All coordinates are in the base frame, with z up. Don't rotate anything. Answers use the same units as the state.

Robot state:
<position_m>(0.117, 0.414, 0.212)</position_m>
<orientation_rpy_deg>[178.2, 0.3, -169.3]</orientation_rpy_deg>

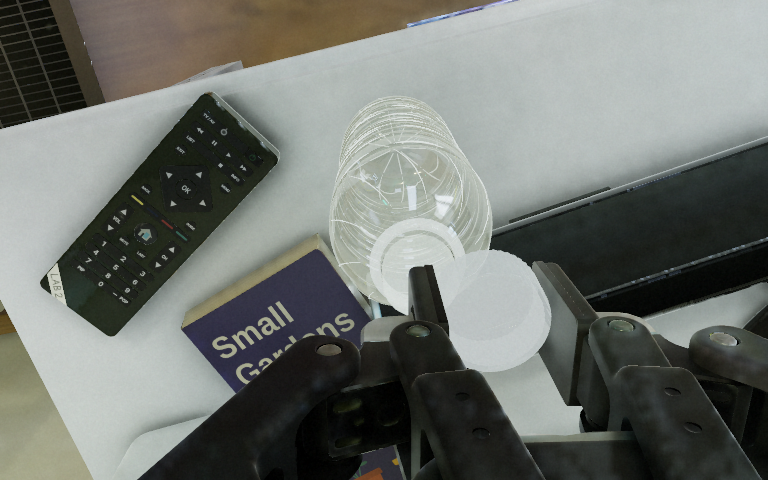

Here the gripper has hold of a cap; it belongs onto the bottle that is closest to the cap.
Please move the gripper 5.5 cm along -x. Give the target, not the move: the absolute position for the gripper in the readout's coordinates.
(0.062, 0.414, 0.212)
